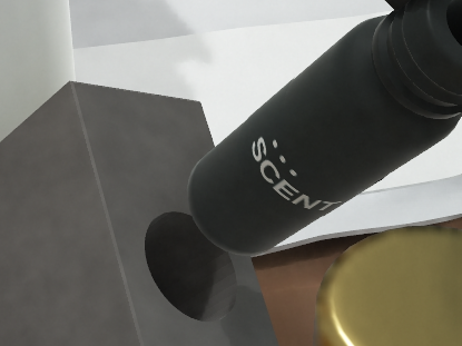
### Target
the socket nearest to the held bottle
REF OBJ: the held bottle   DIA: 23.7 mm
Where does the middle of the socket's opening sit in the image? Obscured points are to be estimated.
[192, 265]
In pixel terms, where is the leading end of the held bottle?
[235, 203]
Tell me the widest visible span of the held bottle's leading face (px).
112
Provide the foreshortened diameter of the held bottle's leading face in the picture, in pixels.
92
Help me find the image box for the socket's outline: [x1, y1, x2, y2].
[144, 211, 236, 321]
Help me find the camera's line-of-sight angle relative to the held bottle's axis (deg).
34
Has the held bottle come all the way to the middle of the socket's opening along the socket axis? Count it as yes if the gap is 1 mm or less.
no
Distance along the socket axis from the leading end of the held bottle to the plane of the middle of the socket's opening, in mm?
13.3 mm
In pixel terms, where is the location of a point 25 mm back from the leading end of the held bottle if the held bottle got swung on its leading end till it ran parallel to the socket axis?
[320, 147]
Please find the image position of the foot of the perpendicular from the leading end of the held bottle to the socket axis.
[233, 238]
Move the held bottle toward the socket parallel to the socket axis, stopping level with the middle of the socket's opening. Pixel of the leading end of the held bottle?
[194, 230]
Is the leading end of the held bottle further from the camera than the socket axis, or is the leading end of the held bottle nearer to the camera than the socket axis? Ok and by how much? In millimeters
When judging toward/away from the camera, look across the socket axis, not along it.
6.9 mm further
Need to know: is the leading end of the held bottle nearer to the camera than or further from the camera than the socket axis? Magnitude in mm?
6.9 mm further
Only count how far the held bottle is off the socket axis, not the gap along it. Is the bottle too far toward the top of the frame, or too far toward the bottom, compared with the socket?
Too far toward the top
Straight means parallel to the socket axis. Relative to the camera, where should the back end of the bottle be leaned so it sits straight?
Away from the camera
